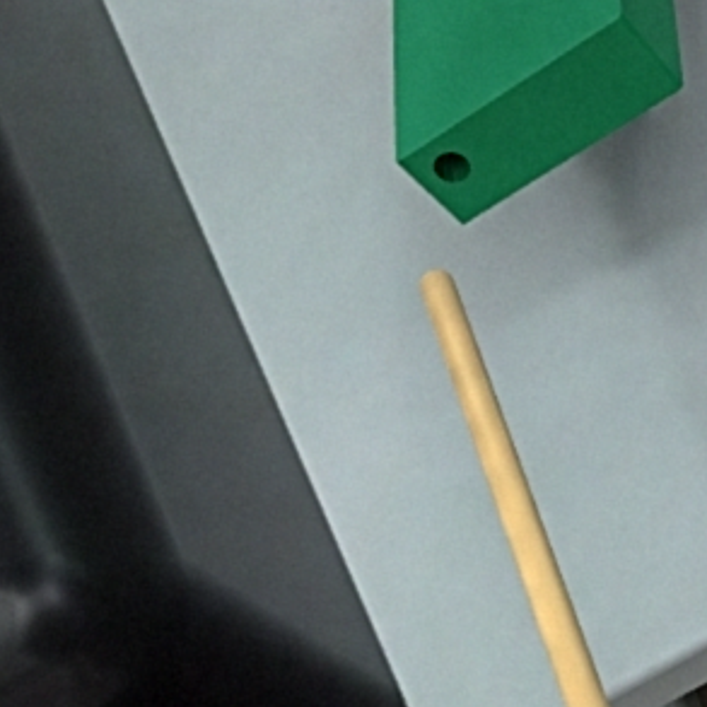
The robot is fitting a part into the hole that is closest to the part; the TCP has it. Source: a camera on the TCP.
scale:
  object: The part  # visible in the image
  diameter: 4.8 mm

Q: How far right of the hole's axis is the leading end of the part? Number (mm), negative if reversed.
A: -2.7
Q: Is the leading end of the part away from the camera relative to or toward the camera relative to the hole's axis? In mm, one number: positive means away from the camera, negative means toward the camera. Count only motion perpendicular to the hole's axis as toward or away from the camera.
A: -8.0
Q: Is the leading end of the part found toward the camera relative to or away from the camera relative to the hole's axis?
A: toward
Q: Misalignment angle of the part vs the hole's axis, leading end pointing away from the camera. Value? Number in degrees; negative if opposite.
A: 7.5
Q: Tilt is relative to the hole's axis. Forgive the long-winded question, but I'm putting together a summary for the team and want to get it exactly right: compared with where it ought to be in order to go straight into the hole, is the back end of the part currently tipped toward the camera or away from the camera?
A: Toward
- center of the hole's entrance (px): (452, 167)
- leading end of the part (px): (436, 282)
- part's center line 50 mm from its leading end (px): (524, 529)
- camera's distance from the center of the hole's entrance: 31.8 cm
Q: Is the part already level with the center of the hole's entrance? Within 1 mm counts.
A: no
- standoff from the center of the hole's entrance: 32.3 mm
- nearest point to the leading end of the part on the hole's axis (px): (457, 326)
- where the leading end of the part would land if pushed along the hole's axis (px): (431, 122)
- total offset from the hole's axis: 8.4 mm
